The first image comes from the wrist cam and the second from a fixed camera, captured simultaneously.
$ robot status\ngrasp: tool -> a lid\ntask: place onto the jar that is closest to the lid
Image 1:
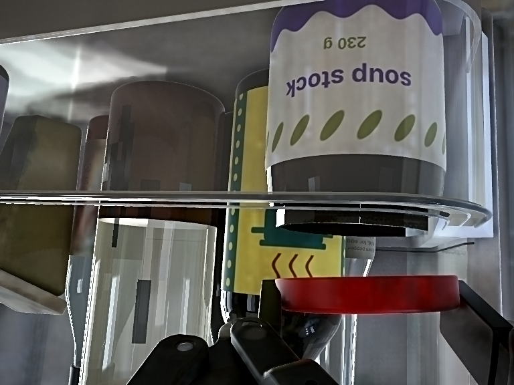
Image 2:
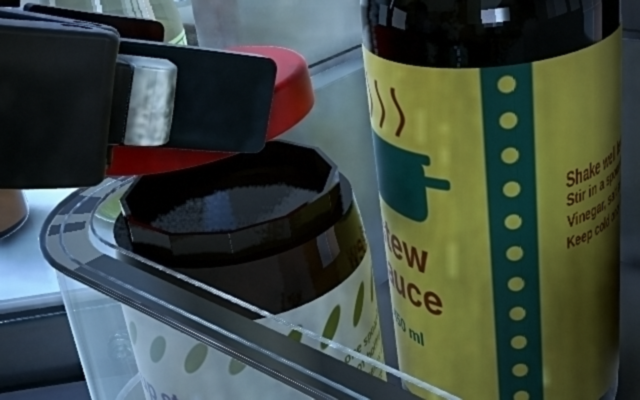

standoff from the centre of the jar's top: 16.8 mm
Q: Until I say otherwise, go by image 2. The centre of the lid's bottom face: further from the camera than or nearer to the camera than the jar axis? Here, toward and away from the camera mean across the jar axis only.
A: further
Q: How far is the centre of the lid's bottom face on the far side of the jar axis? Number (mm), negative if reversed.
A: 1.6
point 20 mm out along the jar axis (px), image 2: x=215, y=111
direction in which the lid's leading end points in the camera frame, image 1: [-0.02, -0.98, 0.20]
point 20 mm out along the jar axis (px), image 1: x=348, y=284
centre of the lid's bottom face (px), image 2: x=192, y=124
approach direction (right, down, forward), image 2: [0.12, 0.89, 0.45]
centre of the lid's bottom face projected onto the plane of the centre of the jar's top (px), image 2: x=204, y=183
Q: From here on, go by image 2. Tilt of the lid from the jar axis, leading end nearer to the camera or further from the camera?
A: nearer
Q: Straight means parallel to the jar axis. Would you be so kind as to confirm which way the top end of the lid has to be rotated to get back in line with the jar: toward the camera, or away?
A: Toward
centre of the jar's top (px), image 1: x=350, y=231
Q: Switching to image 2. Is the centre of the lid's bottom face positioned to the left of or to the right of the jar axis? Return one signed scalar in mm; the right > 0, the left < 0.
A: -6.3
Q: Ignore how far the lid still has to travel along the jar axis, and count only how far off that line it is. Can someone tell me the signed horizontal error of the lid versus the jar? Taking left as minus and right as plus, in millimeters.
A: -6.3 mm
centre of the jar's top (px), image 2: x=228, y=181
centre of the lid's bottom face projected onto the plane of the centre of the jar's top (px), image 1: x=363, y=231
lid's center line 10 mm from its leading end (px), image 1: x=363, y=304
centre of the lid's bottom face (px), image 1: x=361, y=276
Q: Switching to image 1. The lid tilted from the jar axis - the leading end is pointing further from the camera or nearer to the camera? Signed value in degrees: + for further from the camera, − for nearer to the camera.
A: 1
